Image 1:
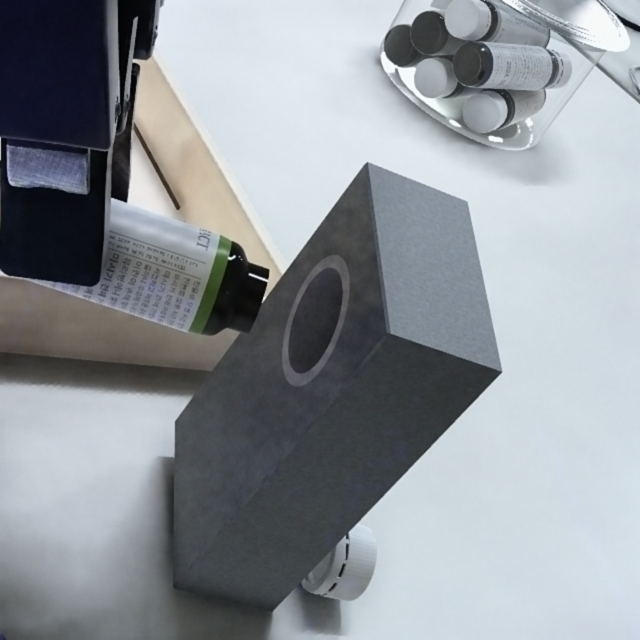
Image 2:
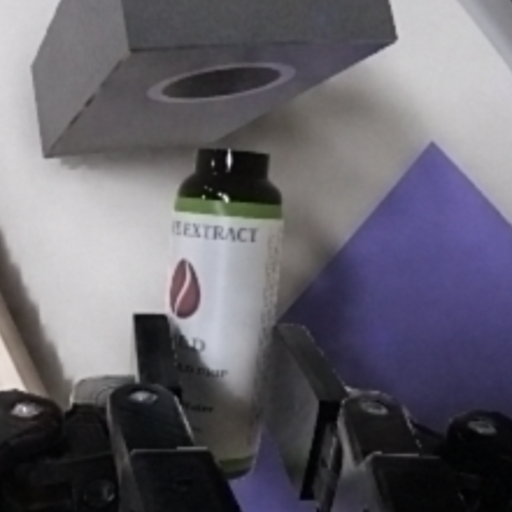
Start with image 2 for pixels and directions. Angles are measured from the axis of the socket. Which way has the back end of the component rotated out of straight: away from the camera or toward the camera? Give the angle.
Away from the camera, 5°
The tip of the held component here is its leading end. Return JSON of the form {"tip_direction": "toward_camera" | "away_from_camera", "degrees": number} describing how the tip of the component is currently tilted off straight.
{"tip_direction": "toward_camera", "degrees": 5}
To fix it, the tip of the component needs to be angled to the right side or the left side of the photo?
It needs to be angled to the left side.
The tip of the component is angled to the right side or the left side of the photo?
It is angled to the right side.
